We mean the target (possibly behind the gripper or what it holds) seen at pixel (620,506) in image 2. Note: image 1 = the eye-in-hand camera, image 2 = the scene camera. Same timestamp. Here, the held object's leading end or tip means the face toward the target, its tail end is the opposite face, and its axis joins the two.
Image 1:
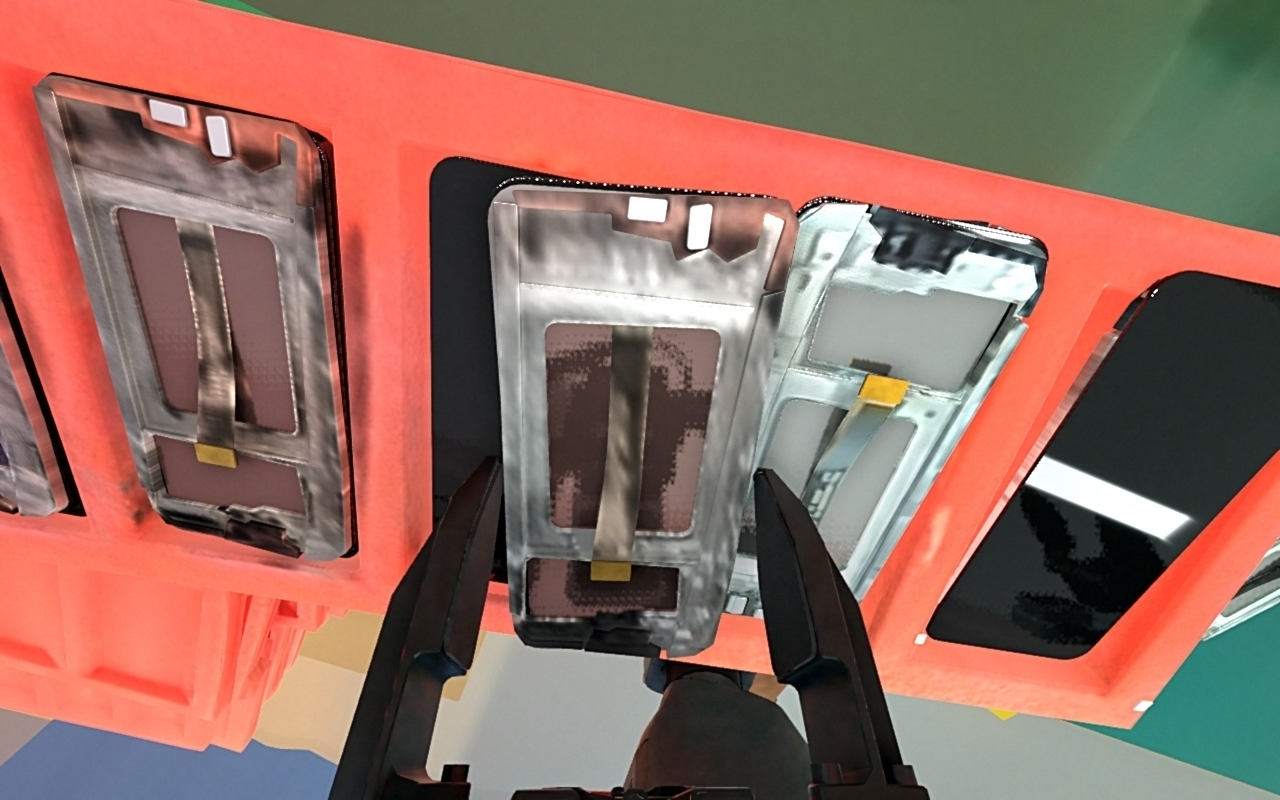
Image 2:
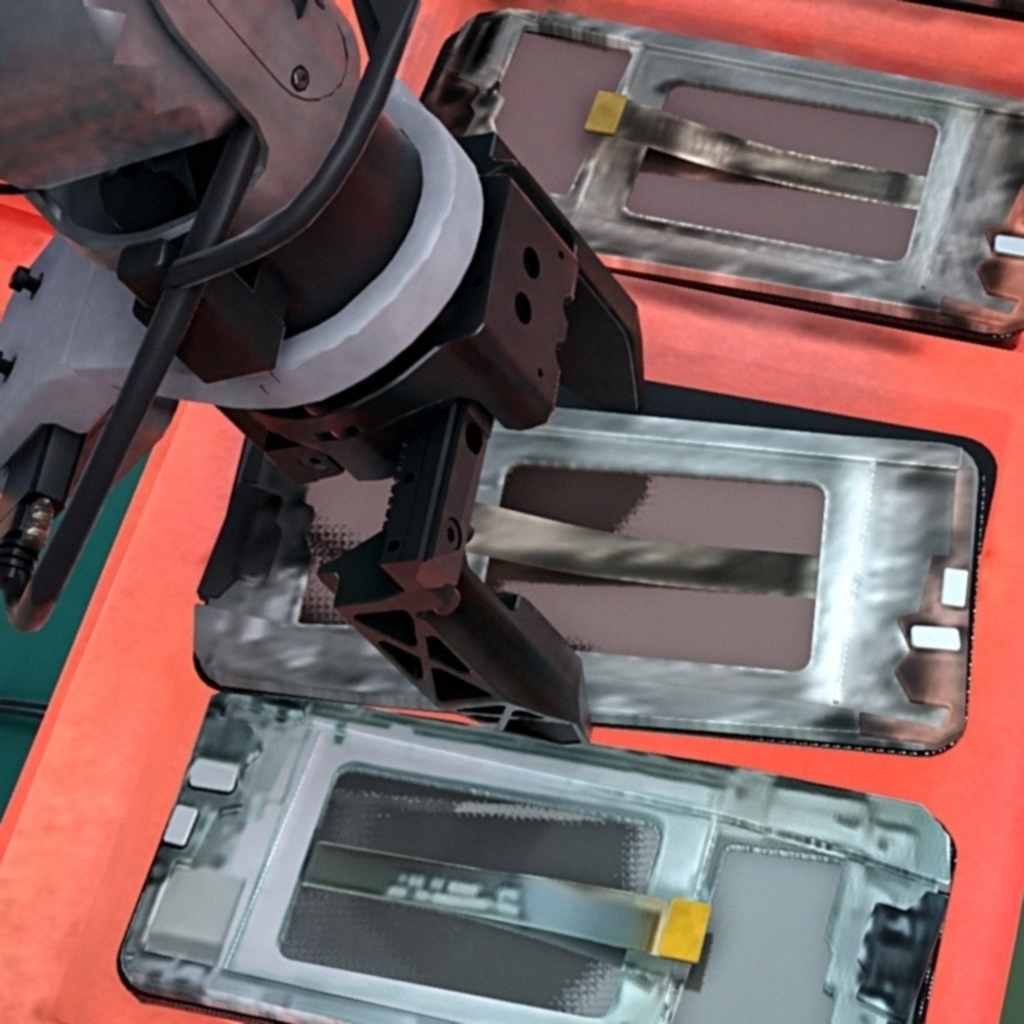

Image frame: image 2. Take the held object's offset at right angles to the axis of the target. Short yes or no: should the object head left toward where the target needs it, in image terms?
No
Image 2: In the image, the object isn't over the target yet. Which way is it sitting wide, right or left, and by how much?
Left, 6.9 mm
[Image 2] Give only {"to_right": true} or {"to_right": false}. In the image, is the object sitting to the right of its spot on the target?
{"to_right": false}
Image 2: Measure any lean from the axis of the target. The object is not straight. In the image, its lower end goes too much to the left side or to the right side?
right
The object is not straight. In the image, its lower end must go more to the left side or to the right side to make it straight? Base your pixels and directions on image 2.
left
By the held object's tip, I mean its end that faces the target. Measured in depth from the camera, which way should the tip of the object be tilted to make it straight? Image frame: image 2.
Toward the camera
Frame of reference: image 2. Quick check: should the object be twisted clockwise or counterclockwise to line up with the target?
clockwise
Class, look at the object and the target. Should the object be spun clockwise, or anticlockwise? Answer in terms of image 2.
clockwise
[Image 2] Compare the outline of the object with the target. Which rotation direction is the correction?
Clockwise
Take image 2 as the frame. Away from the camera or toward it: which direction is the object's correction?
Away from the camera.
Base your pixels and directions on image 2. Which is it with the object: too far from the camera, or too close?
Too close to the camera, 33.1 mm.
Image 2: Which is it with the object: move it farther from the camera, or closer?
Move it farther from the camera, 33.1 mm.
